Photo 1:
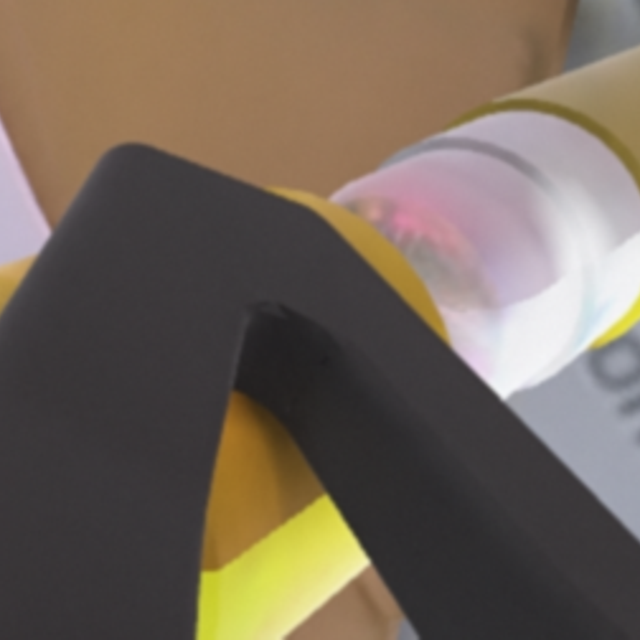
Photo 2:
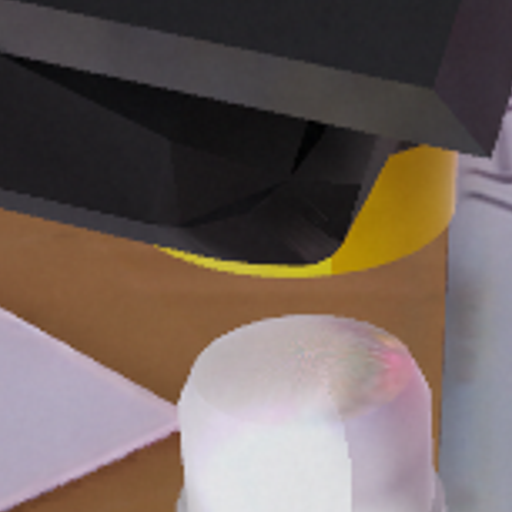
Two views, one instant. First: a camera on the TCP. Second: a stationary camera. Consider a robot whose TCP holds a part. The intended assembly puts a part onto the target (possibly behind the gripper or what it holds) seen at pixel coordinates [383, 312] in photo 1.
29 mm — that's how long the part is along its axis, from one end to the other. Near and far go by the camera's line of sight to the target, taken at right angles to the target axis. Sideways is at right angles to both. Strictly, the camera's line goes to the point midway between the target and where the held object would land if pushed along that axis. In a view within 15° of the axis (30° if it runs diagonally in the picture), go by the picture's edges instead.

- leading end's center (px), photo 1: (286, 371)
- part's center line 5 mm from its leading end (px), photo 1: (248, 392)
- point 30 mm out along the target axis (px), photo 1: (143, 451)
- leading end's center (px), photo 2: (290, 196)
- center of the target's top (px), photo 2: (302, 352)
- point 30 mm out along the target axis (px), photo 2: (280, 3)
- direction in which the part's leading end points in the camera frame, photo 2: [-0.08, 0.85, 0.52]
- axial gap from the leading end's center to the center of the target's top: 14.0 mm
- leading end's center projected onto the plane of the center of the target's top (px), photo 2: (300, 352)
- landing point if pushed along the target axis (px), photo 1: (384, 314)
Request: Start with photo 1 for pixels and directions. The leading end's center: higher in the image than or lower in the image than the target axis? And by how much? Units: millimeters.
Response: lower, 0.2 mm
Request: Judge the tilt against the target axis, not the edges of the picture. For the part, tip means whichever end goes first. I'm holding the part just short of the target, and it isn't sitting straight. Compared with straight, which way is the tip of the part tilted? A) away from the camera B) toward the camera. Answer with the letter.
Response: A
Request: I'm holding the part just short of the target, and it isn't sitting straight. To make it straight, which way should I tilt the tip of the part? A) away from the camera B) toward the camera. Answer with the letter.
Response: B
